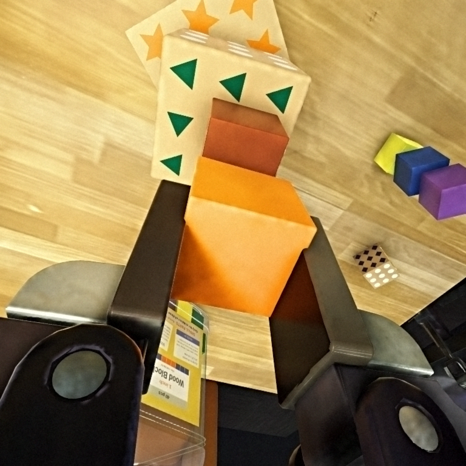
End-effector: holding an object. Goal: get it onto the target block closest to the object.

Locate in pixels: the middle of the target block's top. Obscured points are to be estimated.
(240, 164)

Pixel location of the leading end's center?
(232, 210)

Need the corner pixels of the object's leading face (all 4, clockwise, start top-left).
(198, 154), (291, 181), (259, 255), (178, 237)

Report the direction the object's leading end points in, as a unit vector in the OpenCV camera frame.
[-0.04, -0.52, 0.85]

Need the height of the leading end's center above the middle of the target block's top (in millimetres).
21.4 mm

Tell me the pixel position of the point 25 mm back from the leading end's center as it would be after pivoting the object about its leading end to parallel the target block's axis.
(234, 274)

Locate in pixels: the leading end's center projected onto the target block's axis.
(244, 197)

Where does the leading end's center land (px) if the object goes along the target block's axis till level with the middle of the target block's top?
(230, 176)

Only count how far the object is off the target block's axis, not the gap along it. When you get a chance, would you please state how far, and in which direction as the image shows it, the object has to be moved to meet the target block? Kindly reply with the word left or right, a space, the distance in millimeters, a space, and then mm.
right 3.6 mm

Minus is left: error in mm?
-3.6 mm

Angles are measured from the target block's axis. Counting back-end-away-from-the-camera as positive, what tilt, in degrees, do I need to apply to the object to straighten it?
6 degrees

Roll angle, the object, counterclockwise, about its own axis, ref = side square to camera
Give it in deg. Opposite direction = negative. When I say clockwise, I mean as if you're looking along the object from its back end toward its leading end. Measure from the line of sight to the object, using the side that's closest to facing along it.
-21

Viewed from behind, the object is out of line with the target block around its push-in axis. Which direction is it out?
Clockwise

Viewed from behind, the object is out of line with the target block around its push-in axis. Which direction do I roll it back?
Counterclockwise

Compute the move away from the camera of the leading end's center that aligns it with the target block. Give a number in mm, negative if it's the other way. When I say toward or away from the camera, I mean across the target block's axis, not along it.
-4.0

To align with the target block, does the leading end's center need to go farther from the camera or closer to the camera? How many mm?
closer, 4.0 mm
